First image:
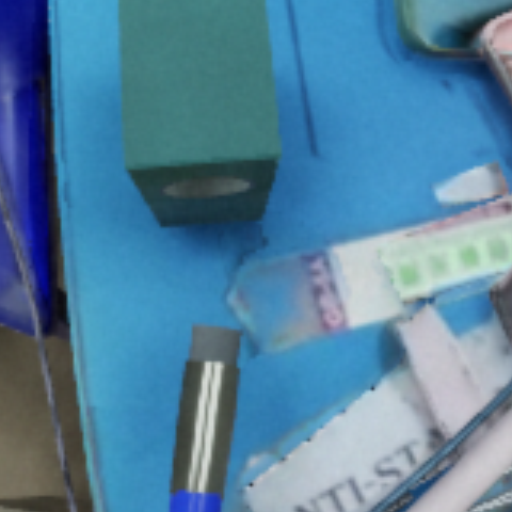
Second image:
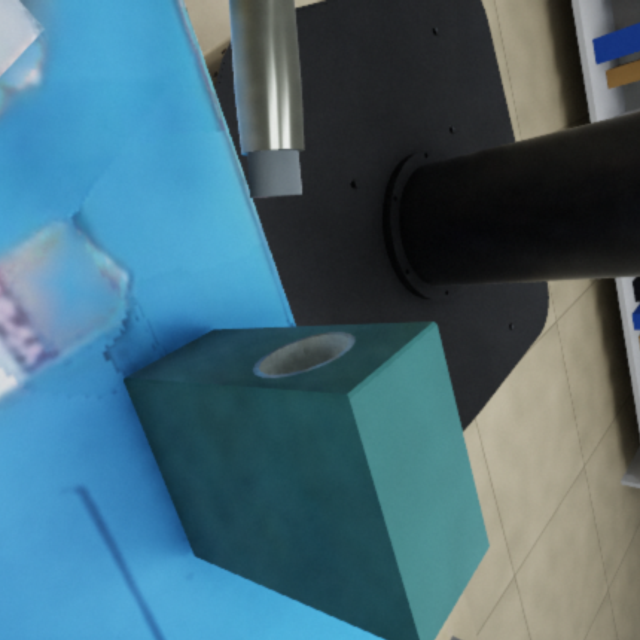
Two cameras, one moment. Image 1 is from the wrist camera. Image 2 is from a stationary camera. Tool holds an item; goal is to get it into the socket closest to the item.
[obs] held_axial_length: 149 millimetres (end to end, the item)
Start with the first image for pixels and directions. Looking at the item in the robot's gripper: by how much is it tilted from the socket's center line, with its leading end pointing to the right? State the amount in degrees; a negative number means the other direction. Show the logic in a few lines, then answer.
Leading end at [217, 328]
20 mm back along its center line: [202, 448]
If it were straight, that would be at [226, 447]
The difference has a component of 23.4 px to the left
At about 6.03 px/mm, that's 23.4 / 6.03 = 3.9 mm
Its back end leans asin(3.9 / 20) = 11° that way, so its leading end points to the right
Answer: 11
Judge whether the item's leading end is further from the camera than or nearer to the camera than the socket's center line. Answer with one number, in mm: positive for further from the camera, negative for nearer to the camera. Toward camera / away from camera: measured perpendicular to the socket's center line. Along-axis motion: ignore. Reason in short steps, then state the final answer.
The first image: leading end at [217, 328], socket at [207, 188]
The second image: leading end at [276, 196], socket at [303, 353]
Let g be the gap along the axis, d the offset away from the first image's camera, and s the offset to the right in the first image
s ≈ 0.0 mm
In the first image it looks 23.3 mm out along the axis: 0.97 g + 0.22 d = 23.3
In the second image it looks 2.9 mm across the axis (right is positive): -0.69 d - 0.72 s = 2.9
Solving: g = 25.0 mm, d = -4.2 mm
Answer: -4.2
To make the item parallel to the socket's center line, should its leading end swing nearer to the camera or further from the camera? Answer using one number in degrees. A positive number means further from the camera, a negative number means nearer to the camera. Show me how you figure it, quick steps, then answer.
If it were straight, the item would be seen about 89° from end-on
It's seen about 83° from end-on
Its back end leans 89 - 83 = 6° nearer to the camera, so its leading end points further from the camera
Answer: -6
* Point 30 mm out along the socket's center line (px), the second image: [246, 166]
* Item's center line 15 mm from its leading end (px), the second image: [268, 84]
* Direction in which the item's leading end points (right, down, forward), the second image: [0.07, 0.98, 0.20]
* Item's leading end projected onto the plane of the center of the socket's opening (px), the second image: [323, 353]
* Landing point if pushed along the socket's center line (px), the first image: [206, 182]
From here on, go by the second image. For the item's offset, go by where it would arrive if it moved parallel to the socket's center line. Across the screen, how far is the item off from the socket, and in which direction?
2.9 mm to the right
